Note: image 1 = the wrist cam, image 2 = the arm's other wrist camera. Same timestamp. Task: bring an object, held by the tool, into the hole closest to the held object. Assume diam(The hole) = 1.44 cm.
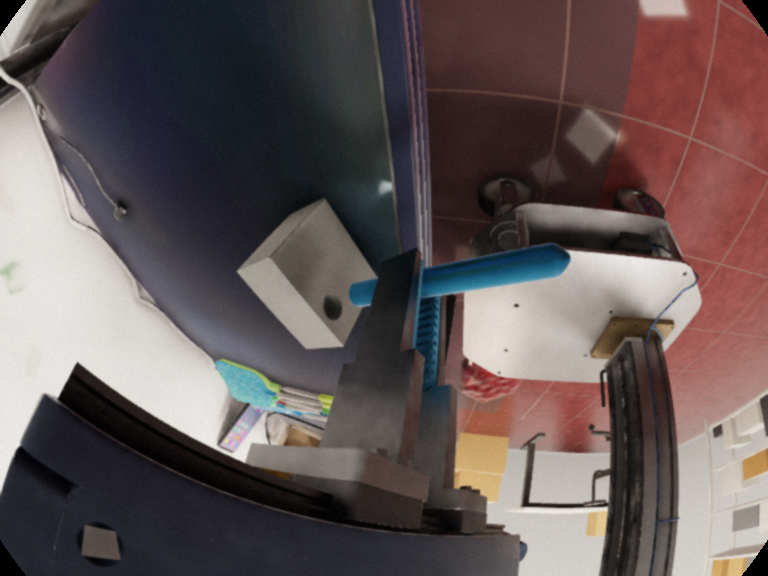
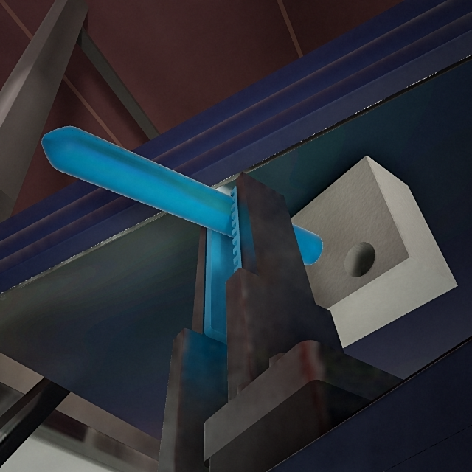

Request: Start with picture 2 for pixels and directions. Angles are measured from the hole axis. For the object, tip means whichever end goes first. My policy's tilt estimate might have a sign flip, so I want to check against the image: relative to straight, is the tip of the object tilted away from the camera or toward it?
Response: The tip is tilted away from the camera.
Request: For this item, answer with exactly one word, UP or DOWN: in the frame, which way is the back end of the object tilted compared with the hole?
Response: DOWN
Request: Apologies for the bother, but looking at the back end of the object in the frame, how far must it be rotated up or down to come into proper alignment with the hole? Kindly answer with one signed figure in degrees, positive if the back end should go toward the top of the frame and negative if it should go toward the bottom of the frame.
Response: +4°
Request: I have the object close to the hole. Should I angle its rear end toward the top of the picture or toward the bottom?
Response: Top
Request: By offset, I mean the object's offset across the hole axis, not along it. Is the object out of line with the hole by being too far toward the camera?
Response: No
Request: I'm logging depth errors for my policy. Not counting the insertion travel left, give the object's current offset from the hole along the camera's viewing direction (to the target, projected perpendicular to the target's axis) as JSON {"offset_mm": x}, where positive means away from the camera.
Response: {"offset_mm": 2}
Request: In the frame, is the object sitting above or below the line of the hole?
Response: Below
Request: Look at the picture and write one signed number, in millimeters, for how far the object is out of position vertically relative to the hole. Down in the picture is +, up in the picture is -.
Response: +5 mm
